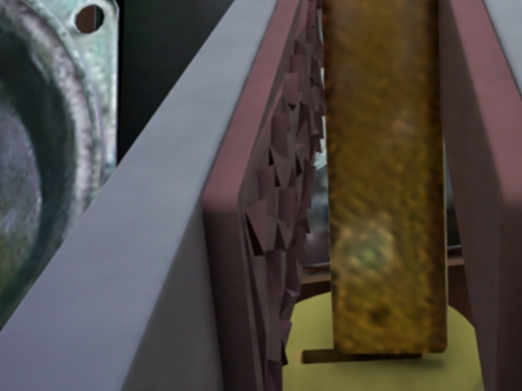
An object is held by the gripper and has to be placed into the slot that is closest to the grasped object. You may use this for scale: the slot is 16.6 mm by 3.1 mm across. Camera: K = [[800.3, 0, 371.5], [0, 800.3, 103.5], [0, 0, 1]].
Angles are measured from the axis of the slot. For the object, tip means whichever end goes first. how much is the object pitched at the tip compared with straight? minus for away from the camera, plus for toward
+6°

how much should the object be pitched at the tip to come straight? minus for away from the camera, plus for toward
-6°

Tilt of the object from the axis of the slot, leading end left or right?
left

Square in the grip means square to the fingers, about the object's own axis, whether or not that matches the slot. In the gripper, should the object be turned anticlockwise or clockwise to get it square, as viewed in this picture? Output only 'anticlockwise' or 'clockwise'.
anticlockwise

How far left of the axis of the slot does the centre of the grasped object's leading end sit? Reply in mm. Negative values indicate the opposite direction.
-3.8

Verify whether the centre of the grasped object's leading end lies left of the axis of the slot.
no

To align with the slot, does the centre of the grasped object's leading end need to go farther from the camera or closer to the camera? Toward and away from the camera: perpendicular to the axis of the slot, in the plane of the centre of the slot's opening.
farther

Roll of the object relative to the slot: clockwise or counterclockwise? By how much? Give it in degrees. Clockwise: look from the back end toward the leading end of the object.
clockwise, 10°
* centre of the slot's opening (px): (361, 354)
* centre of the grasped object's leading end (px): (389, 354)
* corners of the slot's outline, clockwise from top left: (301, 350), (421, 344), (422, 358), (299, 364)
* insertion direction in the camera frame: [0.06, 0.94, 0.33]
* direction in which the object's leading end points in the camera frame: [0.03, 0.97, 0.23]
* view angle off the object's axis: 59°
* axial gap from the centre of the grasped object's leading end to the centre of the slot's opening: 0.9 mm
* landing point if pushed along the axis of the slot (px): (389, 360)
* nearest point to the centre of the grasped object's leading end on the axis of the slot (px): (360, 348)
